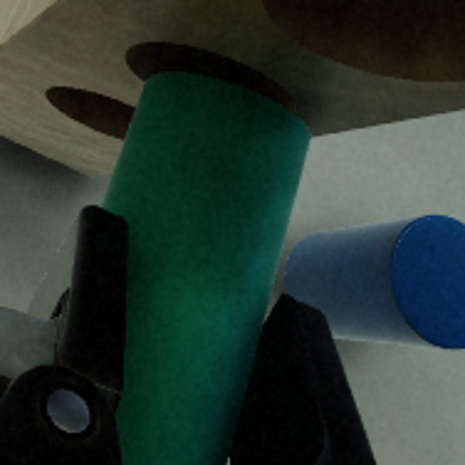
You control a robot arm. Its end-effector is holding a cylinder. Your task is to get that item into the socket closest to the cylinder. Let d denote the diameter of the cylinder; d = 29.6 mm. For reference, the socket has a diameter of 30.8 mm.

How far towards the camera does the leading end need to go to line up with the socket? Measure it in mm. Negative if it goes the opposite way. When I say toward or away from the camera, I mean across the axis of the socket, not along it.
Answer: 1.7

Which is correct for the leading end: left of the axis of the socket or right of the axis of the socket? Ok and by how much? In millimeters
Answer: right, 4.2 mm

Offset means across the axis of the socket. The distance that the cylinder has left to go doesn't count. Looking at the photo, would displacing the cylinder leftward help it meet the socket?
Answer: Yes

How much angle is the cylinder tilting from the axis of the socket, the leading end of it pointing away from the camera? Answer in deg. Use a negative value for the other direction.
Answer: -1

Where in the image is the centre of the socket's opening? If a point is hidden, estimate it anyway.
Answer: [208, 84]

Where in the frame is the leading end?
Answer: [226, 109]

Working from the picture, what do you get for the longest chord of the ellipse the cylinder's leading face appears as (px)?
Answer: 174 px

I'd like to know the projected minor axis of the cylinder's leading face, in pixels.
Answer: 52 px

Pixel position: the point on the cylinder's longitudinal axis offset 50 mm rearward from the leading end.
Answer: [127, 428]

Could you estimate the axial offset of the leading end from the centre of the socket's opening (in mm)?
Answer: 2.6 mm

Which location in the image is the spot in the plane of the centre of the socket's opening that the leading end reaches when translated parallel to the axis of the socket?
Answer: [231, 95]
